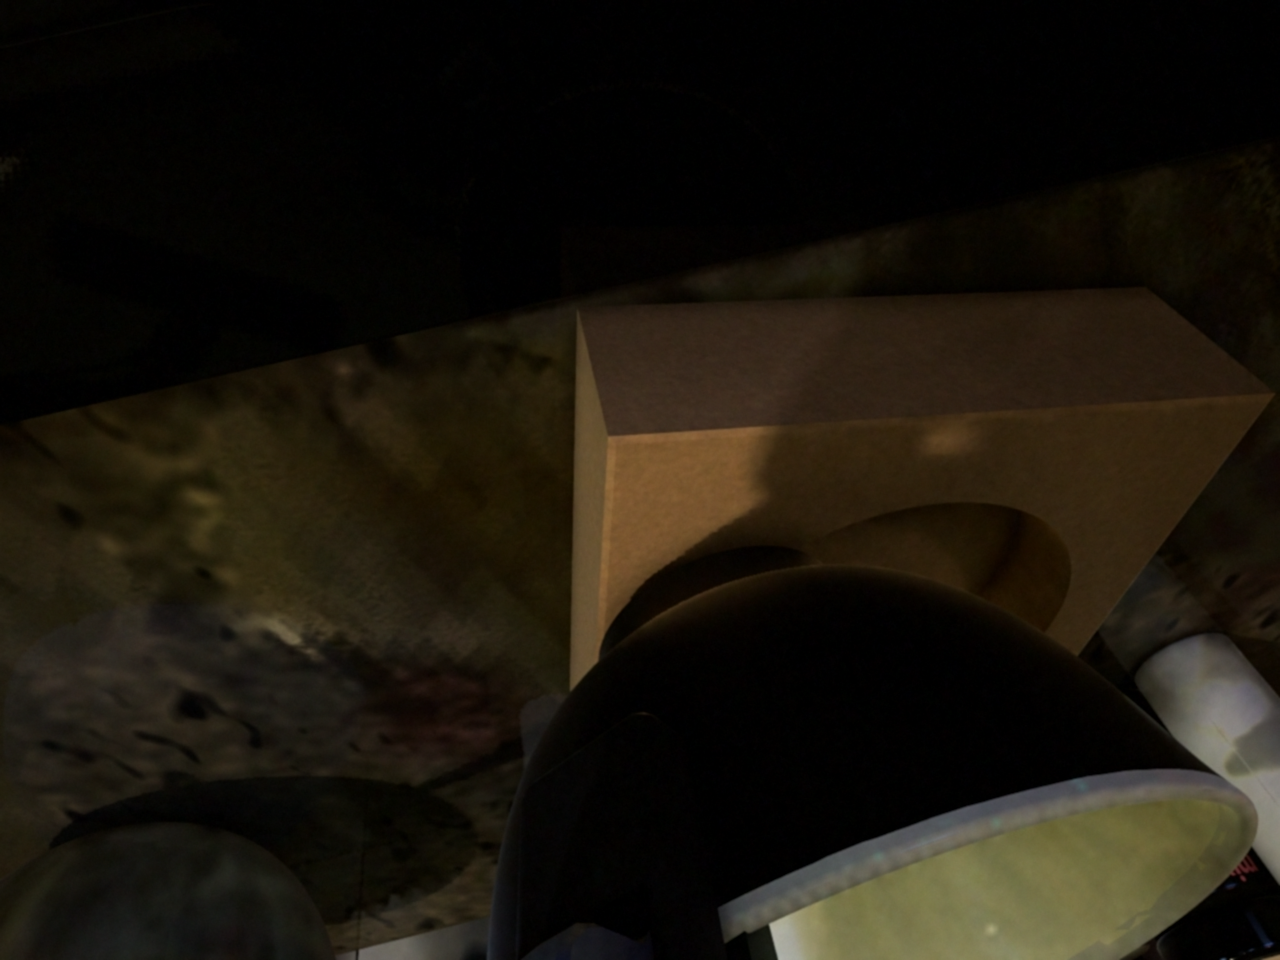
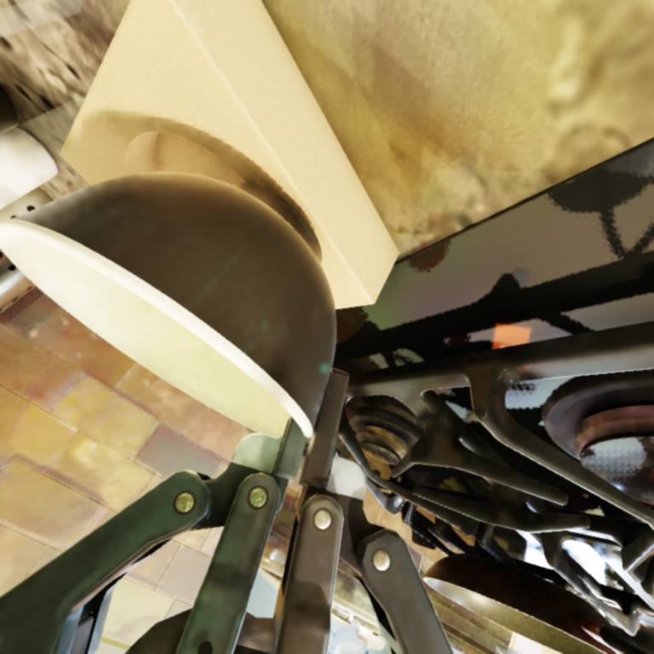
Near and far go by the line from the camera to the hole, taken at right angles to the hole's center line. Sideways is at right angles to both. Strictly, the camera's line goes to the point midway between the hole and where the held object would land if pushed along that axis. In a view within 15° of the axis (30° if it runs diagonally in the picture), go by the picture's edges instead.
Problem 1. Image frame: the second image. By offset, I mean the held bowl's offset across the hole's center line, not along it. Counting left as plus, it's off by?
-23.8 mm
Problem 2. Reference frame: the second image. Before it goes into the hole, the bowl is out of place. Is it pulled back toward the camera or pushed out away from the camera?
Pulled back
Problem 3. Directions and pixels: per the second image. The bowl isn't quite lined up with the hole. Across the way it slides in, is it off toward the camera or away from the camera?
toward
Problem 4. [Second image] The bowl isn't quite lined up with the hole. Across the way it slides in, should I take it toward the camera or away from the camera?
away
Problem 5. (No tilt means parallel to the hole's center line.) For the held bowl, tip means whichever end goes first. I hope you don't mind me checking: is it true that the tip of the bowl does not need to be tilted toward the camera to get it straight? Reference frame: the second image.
Yes
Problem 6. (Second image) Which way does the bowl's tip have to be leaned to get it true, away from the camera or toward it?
Away
